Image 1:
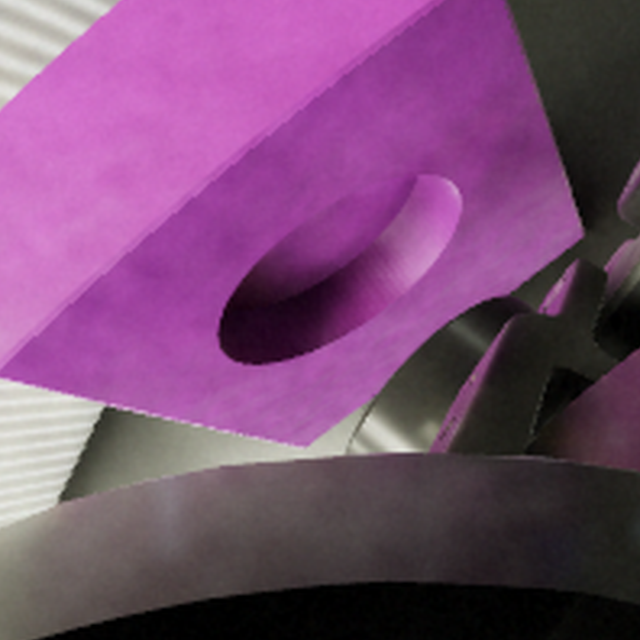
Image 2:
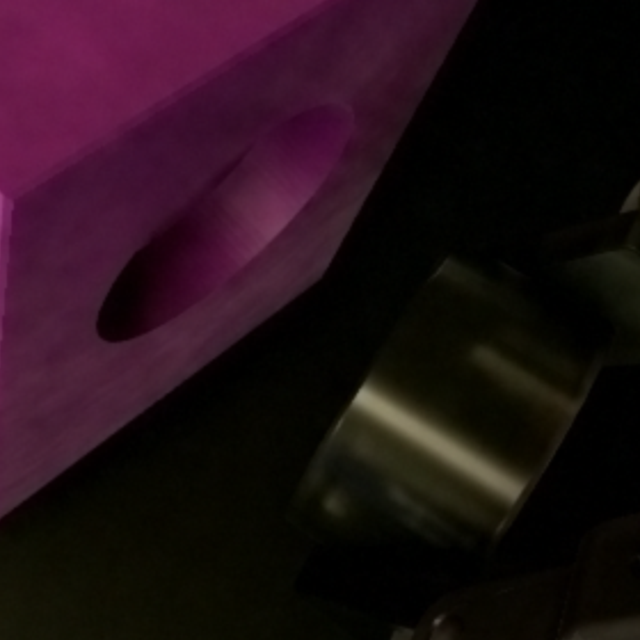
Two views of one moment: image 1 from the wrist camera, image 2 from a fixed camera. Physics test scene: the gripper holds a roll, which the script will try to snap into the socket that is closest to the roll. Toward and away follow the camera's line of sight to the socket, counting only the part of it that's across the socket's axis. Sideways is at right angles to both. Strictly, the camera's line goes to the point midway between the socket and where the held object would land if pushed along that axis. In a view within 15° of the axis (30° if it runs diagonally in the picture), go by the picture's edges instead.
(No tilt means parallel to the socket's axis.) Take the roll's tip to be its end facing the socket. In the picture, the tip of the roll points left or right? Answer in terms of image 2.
left
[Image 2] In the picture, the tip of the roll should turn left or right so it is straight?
right
